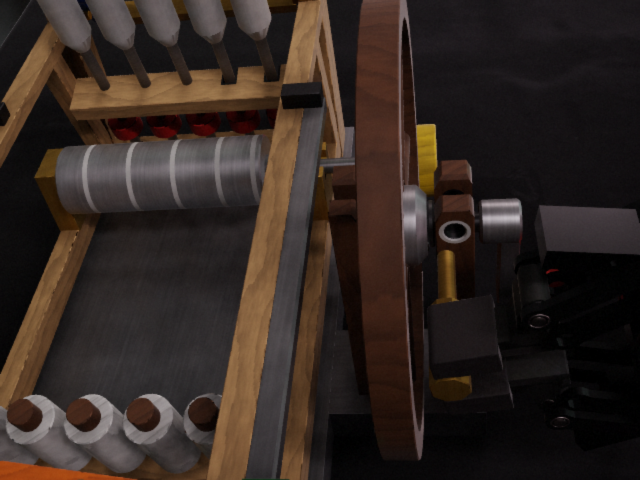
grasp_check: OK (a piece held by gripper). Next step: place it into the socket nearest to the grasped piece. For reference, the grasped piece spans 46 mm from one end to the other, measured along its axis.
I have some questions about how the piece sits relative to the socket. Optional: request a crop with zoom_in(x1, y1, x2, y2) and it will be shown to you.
zoom_in(380, 200, 510, 330)
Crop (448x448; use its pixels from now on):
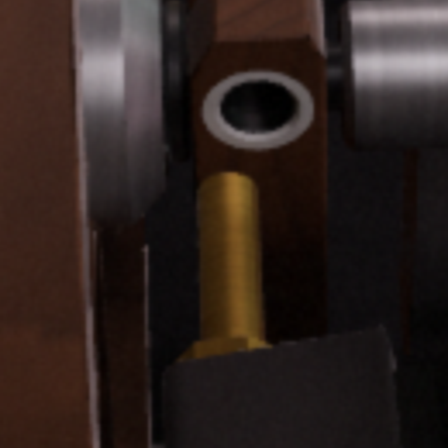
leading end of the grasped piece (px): (227, 184)
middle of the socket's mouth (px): (258, 109)
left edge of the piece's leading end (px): (197, 185)
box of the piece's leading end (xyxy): [197, 164, 257, 204]
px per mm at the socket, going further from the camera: 8.5
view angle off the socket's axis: 46 deg
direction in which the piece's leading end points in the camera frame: [0.08, -0.74, 0.67]
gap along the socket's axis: 1.6 mm
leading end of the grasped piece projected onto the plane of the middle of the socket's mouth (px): (227, 171)
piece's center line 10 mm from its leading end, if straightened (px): (230, 275)
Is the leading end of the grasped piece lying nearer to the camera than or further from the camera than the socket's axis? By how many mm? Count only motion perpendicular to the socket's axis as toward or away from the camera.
7.3 mm further
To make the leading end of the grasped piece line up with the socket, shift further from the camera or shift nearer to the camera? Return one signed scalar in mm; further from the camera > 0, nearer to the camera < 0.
-7.3
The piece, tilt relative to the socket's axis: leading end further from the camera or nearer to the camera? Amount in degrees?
1 deg nearer
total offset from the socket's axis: 7.7 mm
